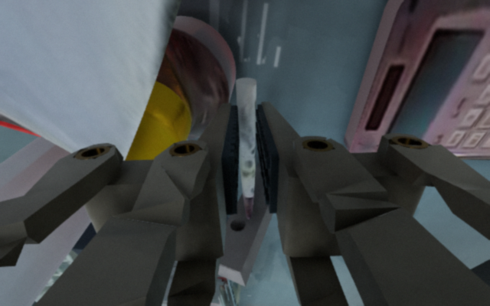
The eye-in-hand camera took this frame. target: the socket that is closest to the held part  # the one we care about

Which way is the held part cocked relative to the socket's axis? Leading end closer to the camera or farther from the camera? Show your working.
If it were straight, the held part would be seen about 35° from end-on
It's seen about 34° from end-on
Its rear end leans 35 - 34 = 1° closer to the camera, so its leading end points farther from the camera
=> Farther
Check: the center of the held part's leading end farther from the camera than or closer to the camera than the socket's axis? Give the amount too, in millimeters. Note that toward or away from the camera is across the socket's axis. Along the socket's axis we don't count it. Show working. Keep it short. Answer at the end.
Leading end at [248, 217], socket at [237, 224]
Gap along the axis ≈ 3.5 mm
Pushed straight in, it lands at [249, 220]
Its miss has a component of 1.5 px farther from the camera
Scale that way ≈ 1.17 px/mm
Offset = 1.5 / 1.17 = 1.3 mm
=> 1.3 mm farther
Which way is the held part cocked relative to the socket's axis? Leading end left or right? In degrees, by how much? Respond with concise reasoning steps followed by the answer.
Leading end at [248, 217]
50 mm back along its center line: [247, 167]
If it were straight, that would be at [238, 167]
The difference has a component of 9.4 px right
At about 1.69 px/mm, that's 9.4 / 1.69 = 5.6 mm
Its rear end leans asin(5.6 / 50) = 6° that way, so its leading end points left
=> 6 degrees left
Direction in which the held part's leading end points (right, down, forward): [0.02, 0.78, 0.63]
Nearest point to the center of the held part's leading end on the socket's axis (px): [237, 222]
